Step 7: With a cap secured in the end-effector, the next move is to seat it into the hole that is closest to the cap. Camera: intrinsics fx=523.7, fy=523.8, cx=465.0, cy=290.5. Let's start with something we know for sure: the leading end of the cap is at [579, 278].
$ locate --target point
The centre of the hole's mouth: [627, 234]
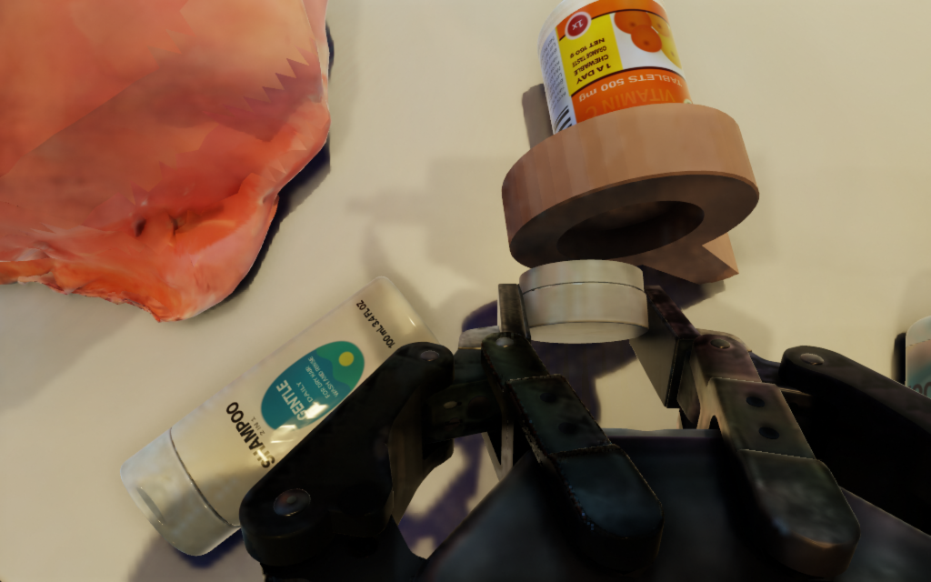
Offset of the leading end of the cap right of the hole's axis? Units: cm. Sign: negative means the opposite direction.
-1.67

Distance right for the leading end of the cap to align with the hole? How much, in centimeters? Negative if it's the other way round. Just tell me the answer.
1.67

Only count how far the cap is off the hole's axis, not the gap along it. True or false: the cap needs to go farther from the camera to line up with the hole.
False

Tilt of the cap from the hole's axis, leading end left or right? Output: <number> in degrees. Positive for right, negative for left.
8

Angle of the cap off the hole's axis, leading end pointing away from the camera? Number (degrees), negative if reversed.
0
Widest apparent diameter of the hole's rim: 152 px
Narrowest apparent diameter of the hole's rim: 49 px
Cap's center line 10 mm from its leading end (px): [580, 309]
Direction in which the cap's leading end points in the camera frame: [0.01, -0.97, 0.25]
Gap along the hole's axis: 0.89 cm
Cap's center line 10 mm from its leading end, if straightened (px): [585, 308]
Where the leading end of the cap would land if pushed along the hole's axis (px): [574, 251]
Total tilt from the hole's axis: 8 degrees
